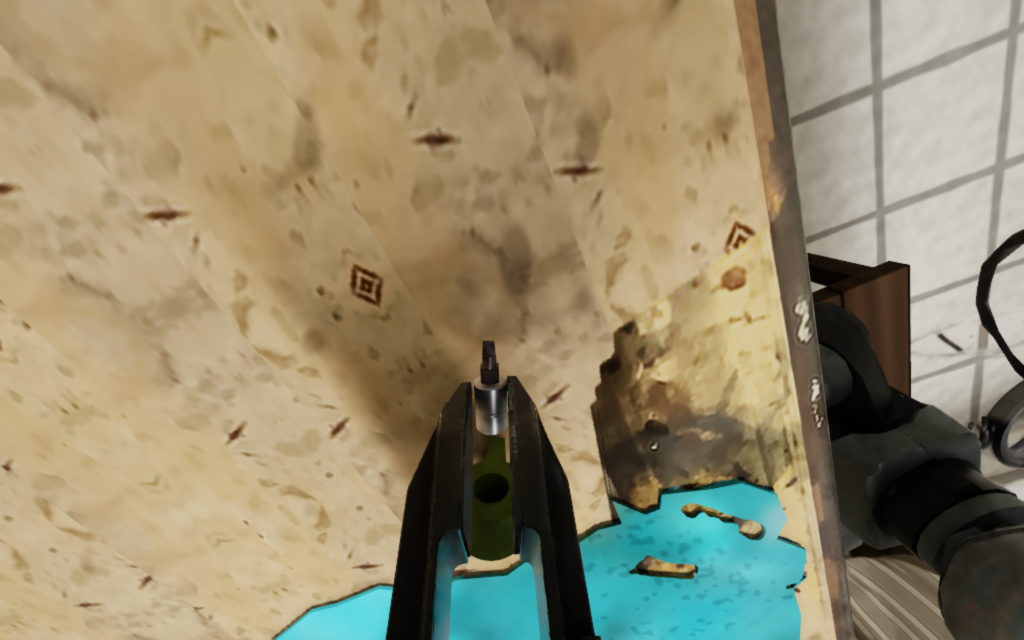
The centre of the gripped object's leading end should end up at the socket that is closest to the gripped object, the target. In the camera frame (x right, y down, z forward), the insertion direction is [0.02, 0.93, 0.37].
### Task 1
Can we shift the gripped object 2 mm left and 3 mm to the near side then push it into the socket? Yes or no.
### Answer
No. That move goes the wrong way. Shift the gripped object 2 mm left and 3 mm to the far side. Then slide it straight in.
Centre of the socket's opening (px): (491, 487)
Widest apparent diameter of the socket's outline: 37 px
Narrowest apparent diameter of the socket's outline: 29 px
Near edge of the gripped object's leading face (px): (492, 436)
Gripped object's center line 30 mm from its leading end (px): (489, 354)
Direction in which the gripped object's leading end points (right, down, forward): [0.02, 0.93, 0.35]
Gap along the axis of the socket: 34 mm
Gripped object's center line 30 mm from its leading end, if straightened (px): (488, 354)
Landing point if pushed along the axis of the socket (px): (495, 493)
